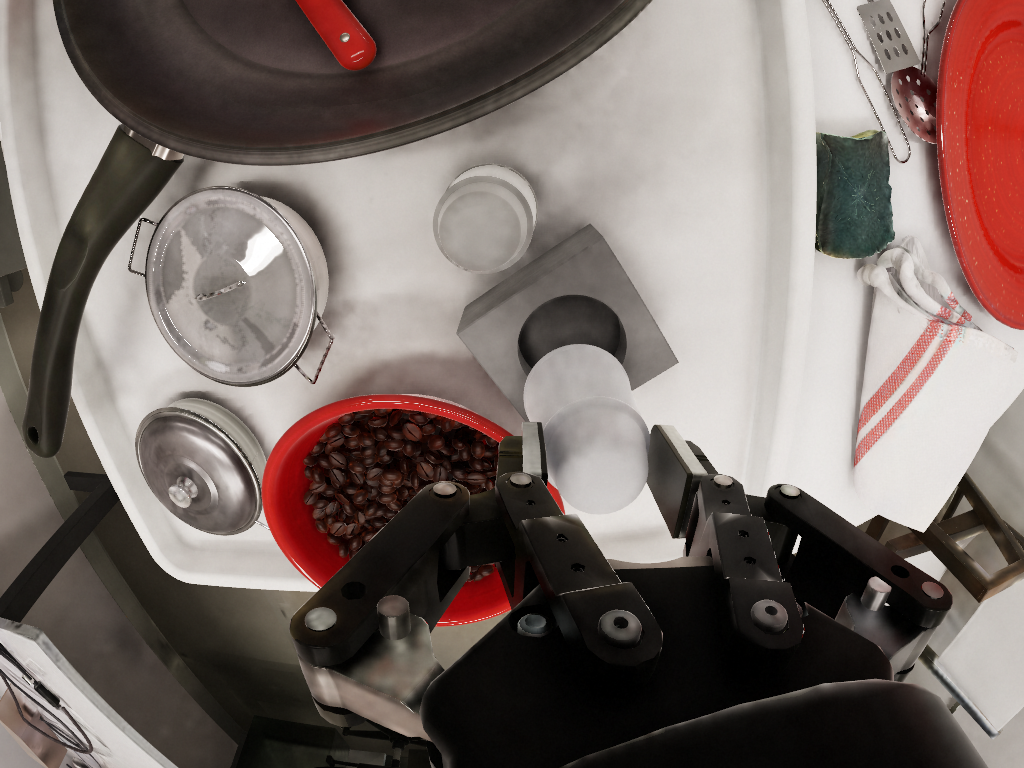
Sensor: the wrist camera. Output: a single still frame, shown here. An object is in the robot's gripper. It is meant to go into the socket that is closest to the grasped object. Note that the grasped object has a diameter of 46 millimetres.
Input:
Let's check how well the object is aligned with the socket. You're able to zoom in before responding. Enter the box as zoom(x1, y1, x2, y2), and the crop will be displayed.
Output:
zoom(380, 220, 690, 530)
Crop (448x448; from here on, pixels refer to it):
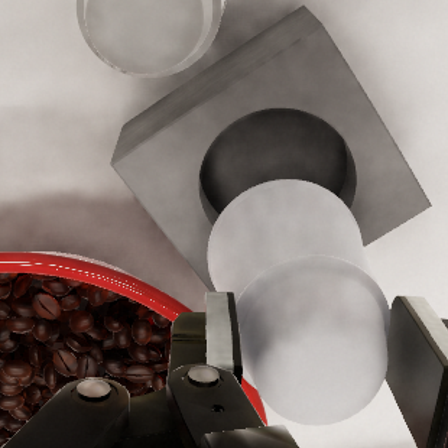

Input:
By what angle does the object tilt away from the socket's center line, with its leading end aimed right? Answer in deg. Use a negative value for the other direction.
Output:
-2

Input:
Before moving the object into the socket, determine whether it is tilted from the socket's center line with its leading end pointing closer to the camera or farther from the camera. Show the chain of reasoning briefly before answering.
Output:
If it were straight, the object would be seen about 28° from end-on
It's seen about 23° from end-on
Its rear end leans 28 - 23 = 5° closer to the camera, so its leading end points farther from the camera
So: farther

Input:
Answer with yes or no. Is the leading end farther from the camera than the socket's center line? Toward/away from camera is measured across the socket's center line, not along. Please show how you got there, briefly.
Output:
Leading end at [284, 253], socket at [278, 184]
Gap along the axis ≈ 13.7 mm
Pushed straight in, it lands at [280, 233]
Its miss has a component of 47.8 px farther from the camera
Scale that way ≈ 2.96 px/mm
Offset = 47.8 / 2.96 = 16.1 mm
So: yes
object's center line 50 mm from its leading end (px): [311, 333]
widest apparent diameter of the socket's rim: 158 px
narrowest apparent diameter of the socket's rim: 146 px
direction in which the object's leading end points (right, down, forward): [-0.01, -0.35, 0.94]
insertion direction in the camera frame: [0.01, -0.43, 0.90]
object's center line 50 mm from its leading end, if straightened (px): [305, 349]
